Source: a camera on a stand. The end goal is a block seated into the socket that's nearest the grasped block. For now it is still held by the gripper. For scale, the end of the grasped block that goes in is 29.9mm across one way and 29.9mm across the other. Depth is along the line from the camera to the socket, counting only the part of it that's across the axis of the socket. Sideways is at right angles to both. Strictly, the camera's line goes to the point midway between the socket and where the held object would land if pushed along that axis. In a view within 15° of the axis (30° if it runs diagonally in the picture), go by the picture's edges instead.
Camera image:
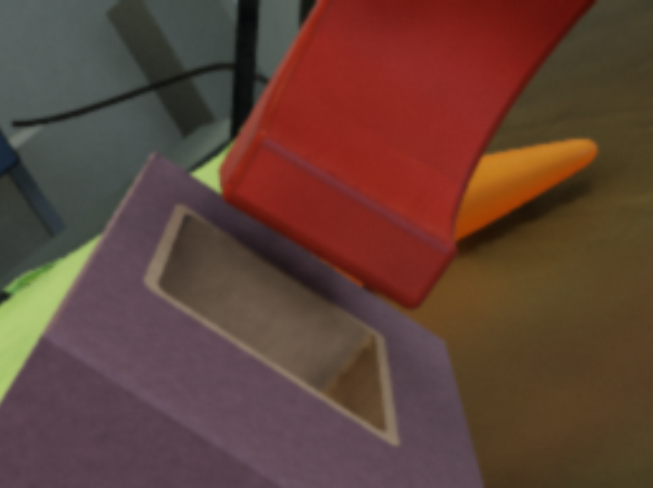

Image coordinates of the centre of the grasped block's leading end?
(307, 239)
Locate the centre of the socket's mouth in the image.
(277, 313)
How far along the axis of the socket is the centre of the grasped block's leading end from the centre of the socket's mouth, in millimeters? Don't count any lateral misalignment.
8 mm
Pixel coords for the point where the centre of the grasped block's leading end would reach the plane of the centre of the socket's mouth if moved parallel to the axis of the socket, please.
(274, 283)
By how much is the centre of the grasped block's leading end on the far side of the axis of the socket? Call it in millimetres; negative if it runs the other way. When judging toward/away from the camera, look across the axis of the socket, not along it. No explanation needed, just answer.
10
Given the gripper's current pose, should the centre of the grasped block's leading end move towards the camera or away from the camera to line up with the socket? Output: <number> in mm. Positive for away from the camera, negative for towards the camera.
-10
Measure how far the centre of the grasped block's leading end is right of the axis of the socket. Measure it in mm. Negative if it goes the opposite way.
-3
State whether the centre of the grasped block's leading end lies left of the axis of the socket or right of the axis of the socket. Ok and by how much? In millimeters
left, 3 mm
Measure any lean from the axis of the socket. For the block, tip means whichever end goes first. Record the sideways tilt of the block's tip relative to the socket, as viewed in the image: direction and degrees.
Right, 4°
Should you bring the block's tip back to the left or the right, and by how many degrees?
The left, 4°
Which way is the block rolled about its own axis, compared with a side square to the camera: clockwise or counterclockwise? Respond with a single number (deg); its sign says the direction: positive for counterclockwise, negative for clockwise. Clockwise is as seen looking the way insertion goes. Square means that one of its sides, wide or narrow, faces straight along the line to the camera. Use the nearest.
10
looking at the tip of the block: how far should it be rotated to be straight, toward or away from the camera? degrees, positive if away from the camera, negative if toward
+8°
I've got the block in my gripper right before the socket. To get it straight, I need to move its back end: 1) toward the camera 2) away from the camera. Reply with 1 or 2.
1
